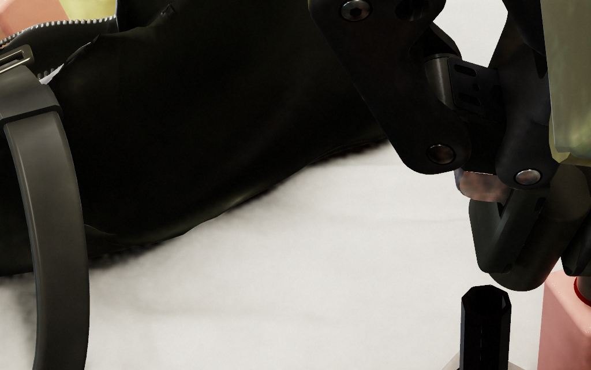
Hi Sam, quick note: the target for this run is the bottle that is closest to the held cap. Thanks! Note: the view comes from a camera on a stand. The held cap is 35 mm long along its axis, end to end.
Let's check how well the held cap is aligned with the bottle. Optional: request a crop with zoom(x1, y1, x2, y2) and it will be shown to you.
zoom(311, 90, 591, 370)
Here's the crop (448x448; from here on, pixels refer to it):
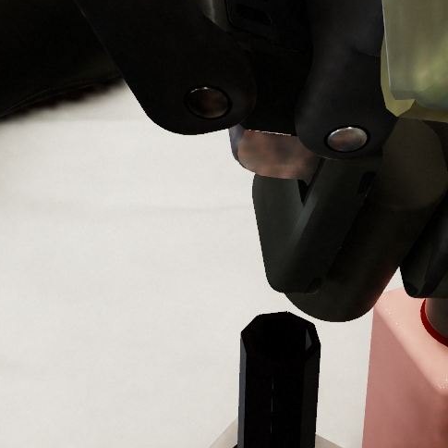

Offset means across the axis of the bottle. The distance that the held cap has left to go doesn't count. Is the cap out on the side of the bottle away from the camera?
Yes

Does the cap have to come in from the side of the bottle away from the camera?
Yes

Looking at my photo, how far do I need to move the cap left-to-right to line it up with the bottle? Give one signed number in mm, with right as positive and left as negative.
-6.8 mm

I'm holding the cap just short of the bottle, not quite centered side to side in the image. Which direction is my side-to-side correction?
Leftward.

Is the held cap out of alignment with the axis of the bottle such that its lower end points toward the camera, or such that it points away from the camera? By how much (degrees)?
away, 16.5 degrees
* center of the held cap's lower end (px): (328, 274)
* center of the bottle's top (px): (280, 338)
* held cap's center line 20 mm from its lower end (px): (365, 210)
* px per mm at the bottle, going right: 6.4
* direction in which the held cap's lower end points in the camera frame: [-0.13, 0.52, 0.84]
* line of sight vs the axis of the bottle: 44.7 degrees
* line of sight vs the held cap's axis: 33.0 degrees

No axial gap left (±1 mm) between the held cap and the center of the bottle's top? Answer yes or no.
no
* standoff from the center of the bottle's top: 0.0117 m
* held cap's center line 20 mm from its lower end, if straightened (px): (334, 176)
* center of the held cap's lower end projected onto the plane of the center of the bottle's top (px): (324, 328)
